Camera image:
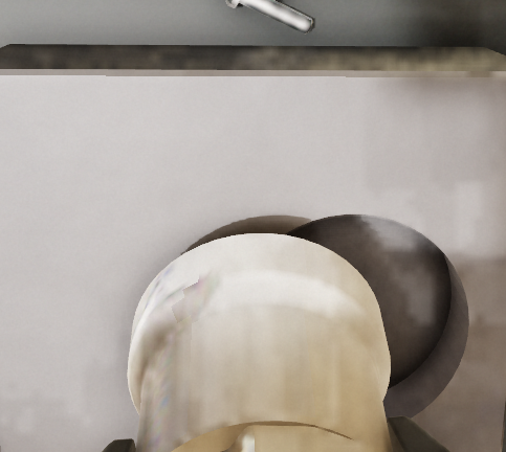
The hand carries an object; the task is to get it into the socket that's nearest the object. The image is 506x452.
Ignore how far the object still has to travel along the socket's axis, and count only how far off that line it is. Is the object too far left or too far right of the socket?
left

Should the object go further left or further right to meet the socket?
right

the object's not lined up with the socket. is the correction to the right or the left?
to the right

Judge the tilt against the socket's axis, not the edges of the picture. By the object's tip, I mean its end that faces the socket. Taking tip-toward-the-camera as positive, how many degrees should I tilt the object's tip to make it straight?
-13 degrees

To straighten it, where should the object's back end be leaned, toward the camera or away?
It should be leaned toward the camera.

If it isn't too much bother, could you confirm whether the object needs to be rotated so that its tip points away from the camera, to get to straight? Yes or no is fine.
Yes

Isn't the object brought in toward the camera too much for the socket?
Yes
